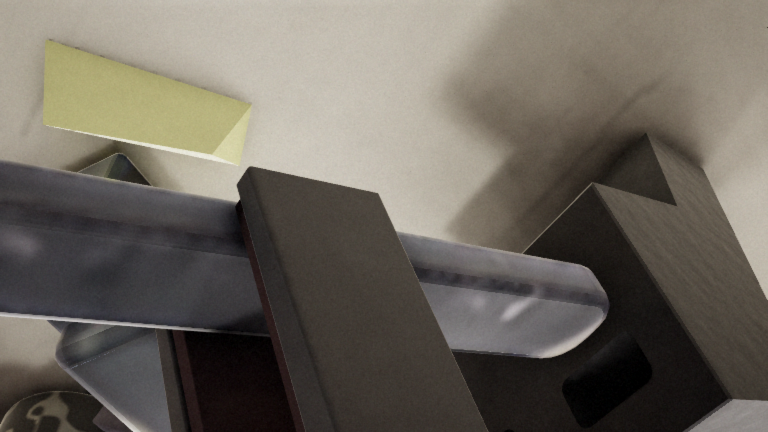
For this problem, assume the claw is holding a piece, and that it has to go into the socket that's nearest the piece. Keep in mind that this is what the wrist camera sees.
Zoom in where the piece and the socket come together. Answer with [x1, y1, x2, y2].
[340, 22, 750, 432]
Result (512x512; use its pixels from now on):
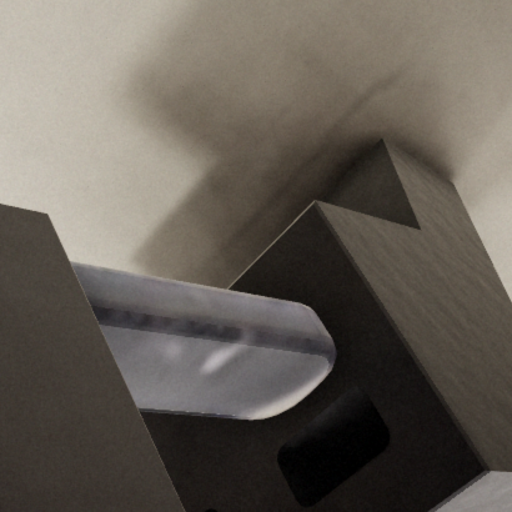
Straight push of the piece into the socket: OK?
No. Turn the piece 2.1° clockwise, as seen from its tail end. Shift the piece 11.5 mm down in the image and 1.0 mm towards the camera. Then push it straight in.
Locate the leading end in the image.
[304, 365]
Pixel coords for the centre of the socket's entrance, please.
[330, 447]
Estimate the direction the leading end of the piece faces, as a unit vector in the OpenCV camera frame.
[0.78, 0.15, 0.60]
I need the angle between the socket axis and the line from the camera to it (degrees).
36.7°
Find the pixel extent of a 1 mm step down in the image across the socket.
6.9
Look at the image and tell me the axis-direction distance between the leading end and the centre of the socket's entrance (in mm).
6.1 mm
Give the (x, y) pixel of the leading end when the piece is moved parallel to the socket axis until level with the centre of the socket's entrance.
[330, 369]
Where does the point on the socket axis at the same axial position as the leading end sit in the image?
[304, 446]
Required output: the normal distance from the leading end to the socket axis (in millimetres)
11.5 mm
